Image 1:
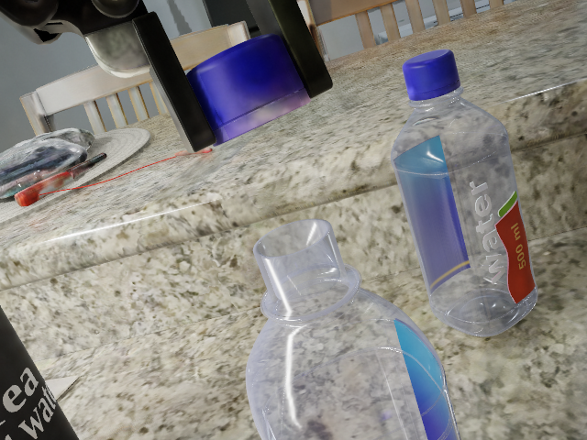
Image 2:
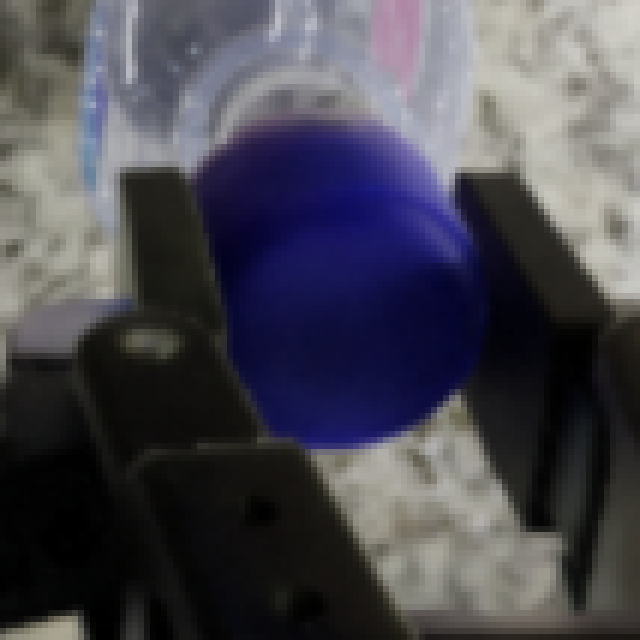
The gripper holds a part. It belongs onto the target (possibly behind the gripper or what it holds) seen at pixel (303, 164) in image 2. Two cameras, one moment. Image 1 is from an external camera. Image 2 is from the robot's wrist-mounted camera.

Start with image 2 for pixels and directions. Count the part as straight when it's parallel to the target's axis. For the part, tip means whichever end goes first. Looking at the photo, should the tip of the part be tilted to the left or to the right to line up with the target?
To the right.
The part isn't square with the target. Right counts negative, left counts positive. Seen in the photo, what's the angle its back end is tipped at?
-3°
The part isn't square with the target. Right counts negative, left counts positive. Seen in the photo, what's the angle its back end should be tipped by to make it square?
3°
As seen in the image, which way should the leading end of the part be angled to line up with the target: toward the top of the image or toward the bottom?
bottom
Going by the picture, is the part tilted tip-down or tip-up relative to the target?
tip-up
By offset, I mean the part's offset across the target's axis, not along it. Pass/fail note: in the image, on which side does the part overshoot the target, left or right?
Left
